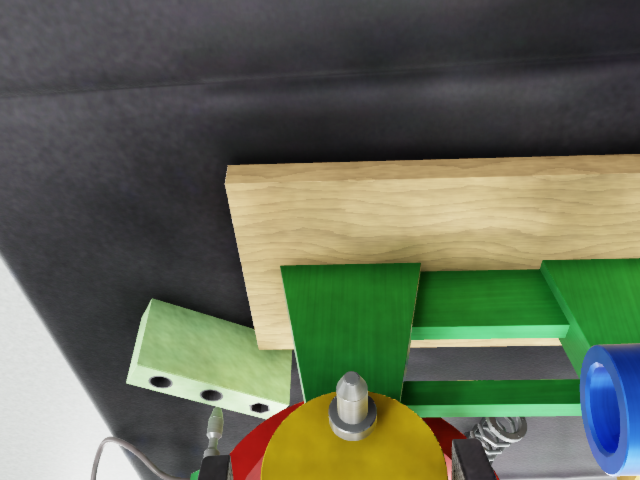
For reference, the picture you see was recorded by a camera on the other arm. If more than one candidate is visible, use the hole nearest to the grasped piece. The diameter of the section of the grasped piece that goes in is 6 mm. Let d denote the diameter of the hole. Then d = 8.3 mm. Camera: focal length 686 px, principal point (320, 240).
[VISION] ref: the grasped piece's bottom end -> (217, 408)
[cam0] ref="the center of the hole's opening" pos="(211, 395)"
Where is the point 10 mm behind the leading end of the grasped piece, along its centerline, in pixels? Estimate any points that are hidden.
(214, 431)
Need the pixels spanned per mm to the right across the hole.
2.4
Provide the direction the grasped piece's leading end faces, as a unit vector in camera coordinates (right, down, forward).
[0.02, -0.74, 0.67]
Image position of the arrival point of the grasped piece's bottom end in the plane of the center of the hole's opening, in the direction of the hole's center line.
(219, 395)
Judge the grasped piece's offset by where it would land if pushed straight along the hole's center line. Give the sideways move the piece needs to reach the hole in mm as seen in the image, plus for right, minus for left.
-3 mm
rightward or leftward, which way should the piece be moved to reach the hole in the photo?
leftward
